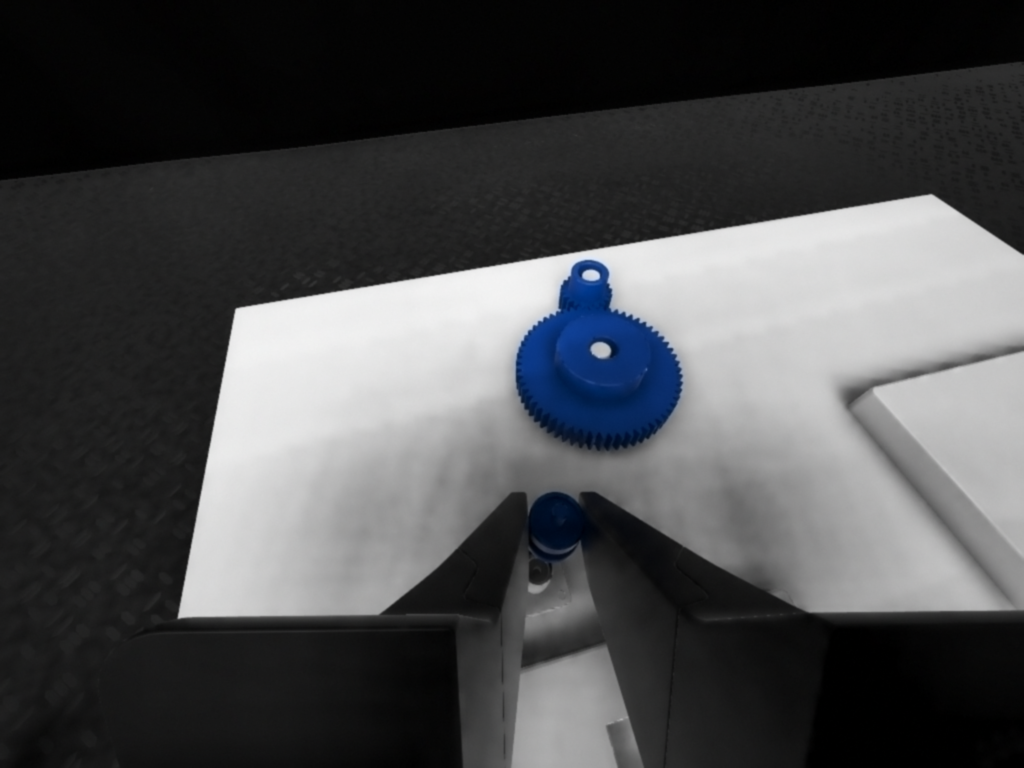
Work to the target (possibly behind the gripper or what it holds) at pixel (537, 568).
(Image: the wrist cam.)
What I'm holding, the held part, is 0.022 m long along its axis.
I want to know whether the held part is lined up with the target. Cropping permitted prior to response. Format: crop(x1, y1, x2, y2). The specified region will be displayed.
crop(460, 440, 630, 610)
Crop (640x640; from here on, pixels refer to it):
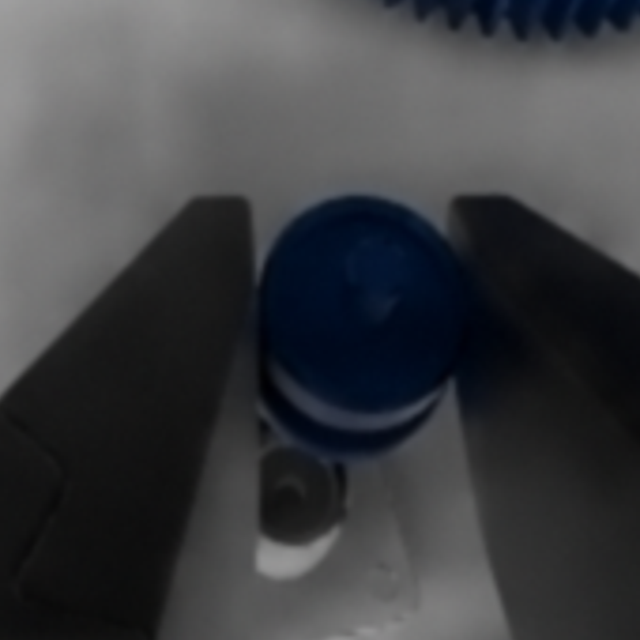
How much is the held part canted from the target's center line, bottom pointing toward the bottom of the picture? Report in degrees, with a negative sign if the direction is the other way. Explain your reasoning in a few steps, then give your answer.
Bottom at (343, 353)
20 mm back along its center line: (373, 278)
If it were straight, that would be at (371, 270)
The difference has a component of 7.6 px toward the bottom of the picture
At about 16.68 px/mm, that's 7.6 / 16.68 = 0.5 mm
Its tail end leans asin(0.5 / 20) = 1° that way, so its bottom points toward the top of the picture
=> -1
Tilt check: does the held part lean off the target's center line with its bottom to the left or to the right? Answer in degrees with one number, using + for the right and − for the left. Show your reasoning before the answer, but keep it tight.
Bottom at (343, 353)
20 mm back along its center line: (373, 278)
If it were straight, that would be at (371, 270)
The difference has a component of 1.7 px to the right
At about 16.5 px/mm, that's 1.7 / 16.5 = 0.1 mm
Its tail end leans asin(0.1 / 20) = 0° that way
=> 0
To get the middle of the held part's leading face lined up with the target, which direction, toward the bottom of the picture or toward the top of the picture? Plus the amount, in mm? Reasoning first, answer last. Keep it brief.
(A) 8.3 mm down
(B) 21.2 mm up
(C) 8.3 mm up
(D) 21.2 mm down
Bottom at (343, 353), target at (292, 484)
Gap along the axis ≈ 2.3 mm
Pushed straight on, it lands at (341, 361)
Its miss has a component of 123.3 px toward the top of the picture
Scale that way ≈ 14.91 px/mm
Offset = 123.3 / 14.91 = 8.3 mm
=> A
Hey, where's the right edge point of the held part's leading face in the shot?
(446, 353)
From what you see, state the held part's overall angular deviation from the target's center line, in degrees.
1
